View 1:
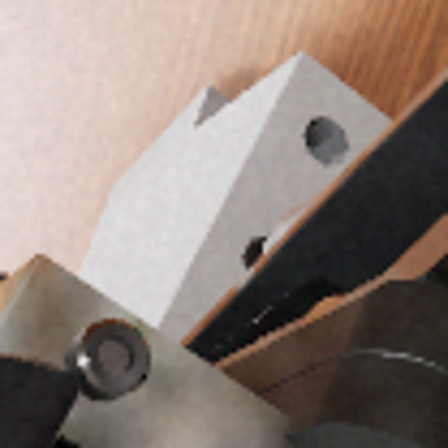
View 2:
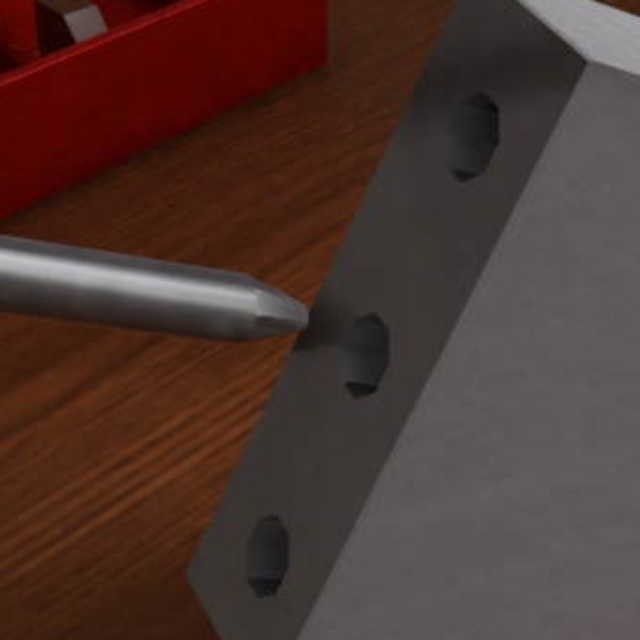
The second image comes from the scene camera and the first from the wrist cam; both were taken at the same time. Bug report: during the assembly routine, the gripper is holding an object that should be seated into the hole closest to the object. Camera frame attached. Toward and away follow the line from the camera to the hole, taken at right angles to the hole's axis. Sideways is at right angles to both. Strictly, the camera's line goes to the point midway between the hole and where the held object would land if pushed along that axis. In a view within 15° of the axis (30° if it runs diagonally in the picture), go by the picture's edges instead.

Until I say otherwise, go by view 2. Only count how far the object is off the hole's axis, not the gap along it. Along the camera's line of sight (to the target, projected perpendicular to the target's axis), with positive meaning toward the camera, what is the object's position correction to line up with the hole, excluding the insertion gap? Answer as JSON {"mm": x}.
{"mm": -7.1}

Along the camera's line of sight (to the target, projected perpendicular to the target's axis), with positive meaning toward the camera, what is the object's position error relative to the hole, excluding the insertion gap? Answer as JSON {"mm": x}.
{"mm": 7.1}

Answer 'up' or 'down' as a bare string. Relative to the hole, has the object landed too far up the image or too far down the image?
up

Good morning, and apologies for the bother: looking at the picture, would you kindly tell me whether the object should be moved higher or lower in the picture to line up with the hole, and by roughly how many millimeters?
Lower, by 2.7 mm

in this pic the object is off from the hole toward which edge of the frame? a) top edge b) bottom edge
a
